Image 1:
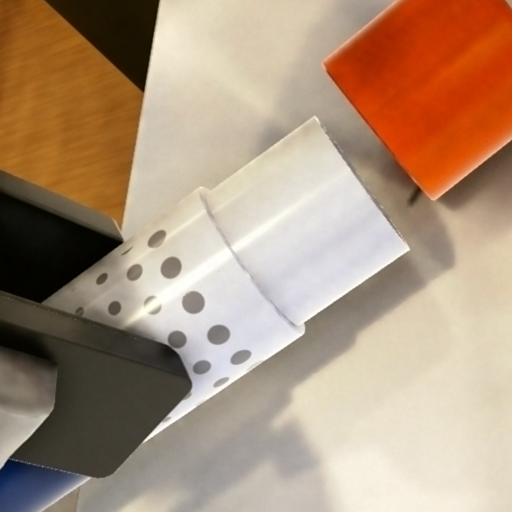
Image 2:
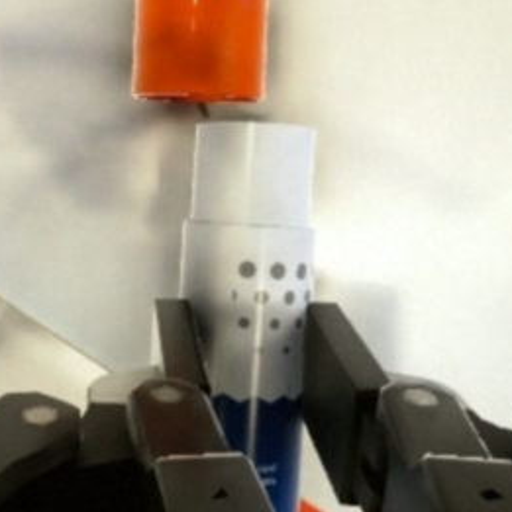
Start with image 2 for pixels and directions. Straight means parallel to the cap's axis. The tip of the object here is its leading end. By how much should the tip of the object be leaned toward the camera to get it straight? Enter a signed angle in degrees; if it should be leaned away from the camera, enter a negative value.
4.0°
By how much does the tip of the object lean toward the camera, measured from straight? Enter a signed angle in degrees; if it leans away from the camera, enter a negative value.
-4.0°
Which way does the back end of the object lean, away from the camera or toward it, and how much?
Toward the camera, 4.0 degrees.
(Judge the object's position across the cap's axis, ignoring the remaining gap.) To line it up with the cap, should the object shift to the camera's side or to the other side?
the other side
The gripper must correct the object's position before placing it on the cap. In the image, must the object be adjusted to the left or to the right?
To the left
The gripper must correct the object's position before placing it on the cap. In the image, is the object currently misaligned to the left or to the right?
To the right
